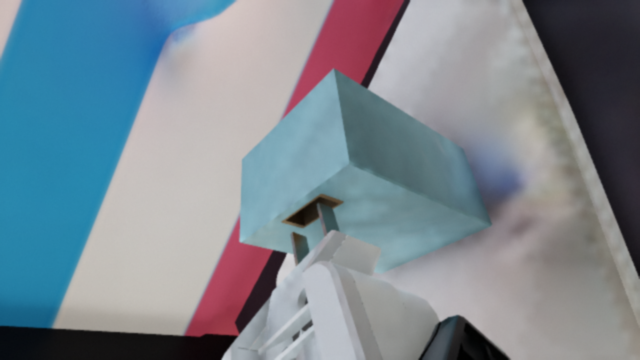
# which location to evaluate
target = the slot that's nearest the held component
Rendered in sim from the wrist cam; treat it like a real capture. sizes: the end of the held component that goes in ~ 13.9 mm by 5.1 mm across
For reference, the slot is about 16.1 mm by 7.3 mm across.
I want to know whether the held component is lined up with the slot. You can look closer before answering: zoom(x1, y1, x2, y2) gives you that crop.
zoom(170, 90, 440, 360)
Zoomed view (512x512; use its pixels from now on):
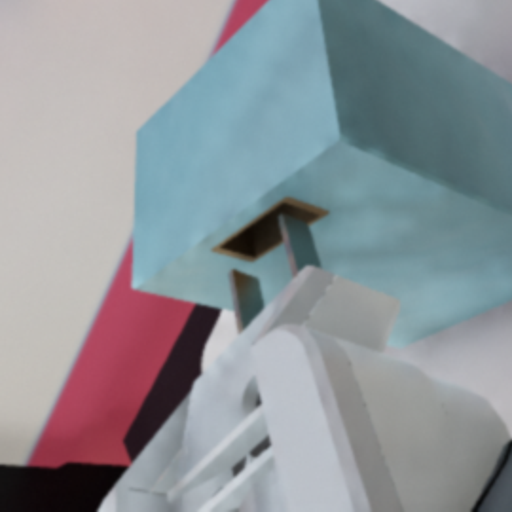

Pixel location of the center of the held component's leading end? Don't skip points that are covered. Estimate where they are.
[267, 248]

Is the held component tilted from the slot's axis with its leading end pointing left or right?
left

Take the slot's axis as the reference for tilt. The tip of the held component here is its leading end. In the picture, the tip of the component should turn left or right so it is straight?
right

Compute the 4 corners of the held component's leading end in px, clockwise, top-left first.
[281, 211], [309, 223], [254, 282], [227, 273]

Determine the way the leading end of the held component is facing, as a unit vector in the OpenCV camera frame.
[-0.18, -0.63, 0.76]

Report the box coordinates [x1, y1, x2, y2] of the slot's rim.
[218, 202, 320, 257]

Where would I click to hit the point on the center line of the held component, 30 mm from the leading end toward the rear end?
[310, 433]

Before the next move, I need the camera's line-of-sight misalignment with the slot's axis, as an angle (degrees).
62°

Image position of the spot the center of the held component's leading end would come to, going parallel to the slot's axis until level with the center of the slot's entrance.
[265, 224]

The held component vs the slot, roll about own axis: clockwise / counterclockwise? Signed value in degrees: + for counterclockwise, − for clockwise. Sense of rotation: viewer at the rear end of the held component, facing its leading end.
0

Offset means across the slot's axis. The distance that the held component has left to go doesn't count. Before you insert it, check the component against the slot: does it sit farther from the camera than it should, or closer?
Closer

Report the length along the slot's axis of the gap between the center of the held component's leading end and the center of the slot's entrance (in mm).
4 mm

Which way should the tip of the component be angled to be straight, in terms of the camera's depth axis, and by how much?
Toward the camera, 17°

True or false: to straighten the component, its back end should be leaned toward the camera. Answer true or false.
false

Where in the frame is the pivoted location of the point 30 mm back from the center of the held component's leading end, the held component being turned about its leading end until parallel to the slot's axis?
[286, 463]

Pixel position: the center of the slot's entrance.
[268, 231]
